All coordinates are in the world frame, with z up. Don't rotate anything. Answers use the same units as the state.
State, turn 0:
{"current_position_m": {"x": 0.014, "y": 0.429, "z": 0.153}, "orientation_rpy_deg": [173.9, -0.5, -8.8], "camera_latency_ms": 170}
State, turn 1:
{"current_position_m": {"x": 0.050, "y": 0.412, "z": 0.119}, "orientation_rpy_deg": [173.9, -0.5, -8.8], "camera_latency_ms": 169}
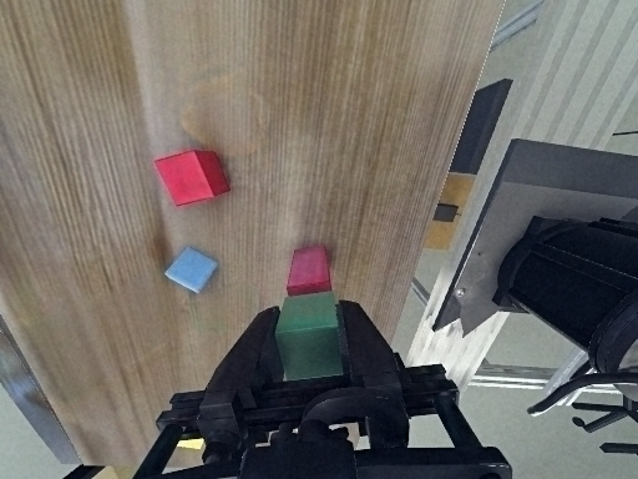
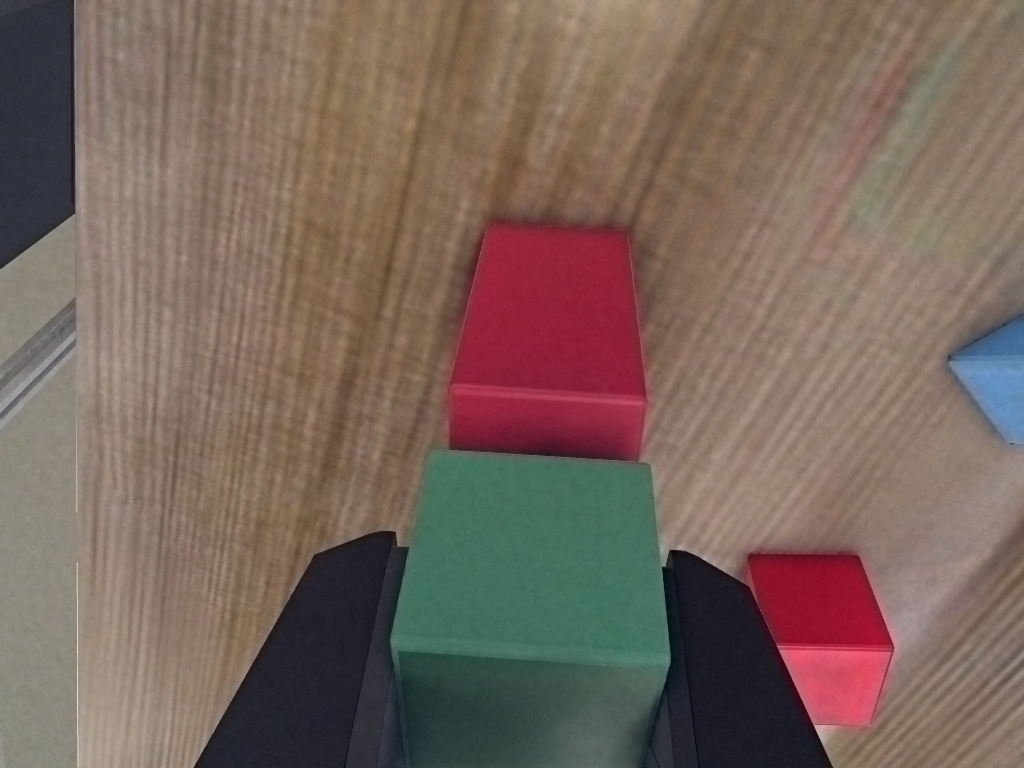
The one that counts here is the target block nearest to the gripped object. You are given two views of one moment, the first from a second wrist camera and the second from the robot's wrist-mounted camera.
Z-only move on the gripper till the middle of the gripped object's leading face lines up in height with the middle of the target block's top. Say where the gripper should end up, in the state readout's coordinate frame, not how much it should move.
{"x": 0.050, "y": 0.412, "z": 0.108}
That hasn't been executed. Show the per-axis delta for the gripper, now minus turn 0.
{"x": 0.036, "y": -0.017, "z": -0.034}
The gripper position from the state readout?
{"x": 0.050, "y": 0.412, "z": 0.119}
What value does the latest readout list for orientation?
[173.9, -0.5, -8.8]
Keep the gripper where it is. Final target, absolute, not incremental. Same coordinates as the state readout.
{"x": 0.050, "y": 0.412, "z": 0.119}
